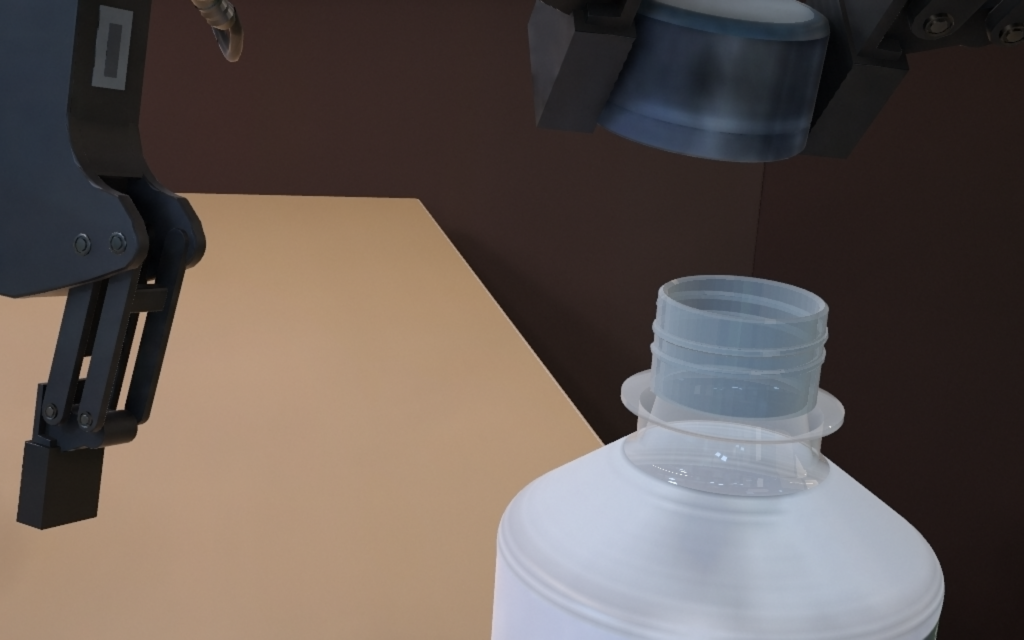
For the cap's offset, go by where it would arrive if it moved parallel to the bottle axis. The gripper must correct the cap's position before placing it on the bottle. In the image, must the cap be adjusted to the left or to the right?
To the right
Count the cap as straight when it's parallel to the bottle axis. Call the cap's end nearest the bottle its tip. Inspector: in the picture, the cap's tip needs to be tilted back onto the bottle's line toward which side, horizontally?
Right
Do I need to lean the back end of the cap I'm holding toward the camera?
No.
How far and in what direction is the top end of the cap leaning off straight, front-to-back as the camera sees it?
7° toward the camera
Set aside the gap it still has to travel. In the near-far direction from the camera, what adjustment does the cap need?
Move it farther from the camera.
